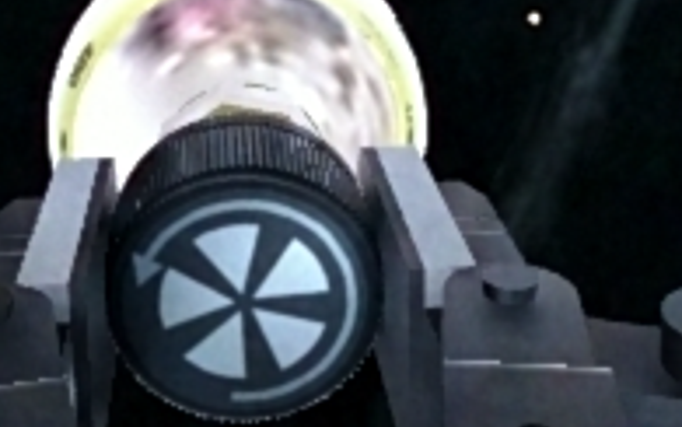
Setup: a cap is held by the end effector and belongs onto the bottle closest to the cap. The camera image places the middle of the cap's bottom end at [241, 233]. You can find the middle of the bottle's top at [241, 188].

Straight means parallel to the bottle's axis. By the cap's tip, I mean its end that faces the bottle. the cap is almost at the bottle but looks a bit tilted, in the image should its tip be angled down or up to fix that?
its tip should be angled down.
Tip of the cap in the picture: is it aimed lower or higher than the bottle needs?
higher
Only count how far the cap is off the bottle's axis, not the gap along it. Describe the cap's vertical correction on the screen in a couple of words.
Move it up
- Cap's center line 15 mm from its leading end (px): [244, 296]
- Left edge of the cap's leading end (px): [111, 234]
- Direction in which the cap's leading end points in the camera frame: [-0.02, -0.25, 0.97]
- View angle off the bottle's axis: 11°
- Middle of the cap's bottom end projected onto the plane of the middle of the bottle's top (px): [240, 213]
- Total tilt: 14°
